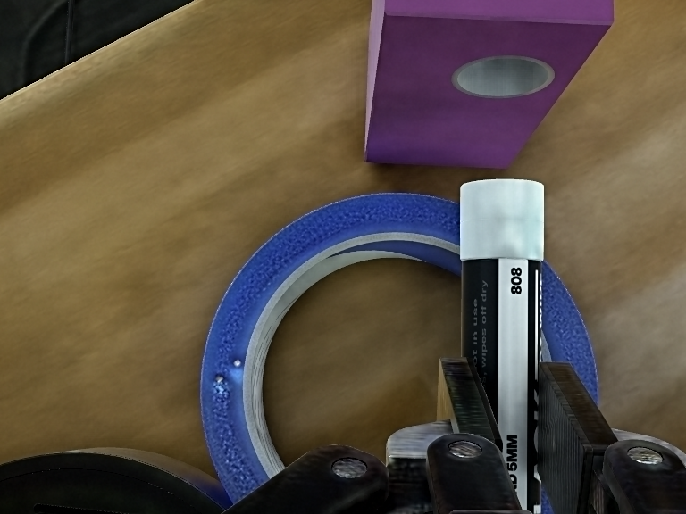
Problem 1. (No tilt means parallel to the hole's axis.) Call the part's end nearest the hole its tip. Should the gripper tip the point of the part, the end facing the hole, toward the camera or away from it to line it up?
Away from it
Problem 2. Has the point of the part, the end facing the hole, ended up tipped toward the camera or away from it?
Toward the camera
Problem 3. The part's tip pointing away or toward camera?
toward
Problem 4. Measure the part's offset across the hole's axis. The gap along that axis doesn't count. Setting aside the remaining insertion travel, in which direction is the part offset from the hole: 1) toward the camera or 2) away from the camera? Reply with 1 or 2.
2
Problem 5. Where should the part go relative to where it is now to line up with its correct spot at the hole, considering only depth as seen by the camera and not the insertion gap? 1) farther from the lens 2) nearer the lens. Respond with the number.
2
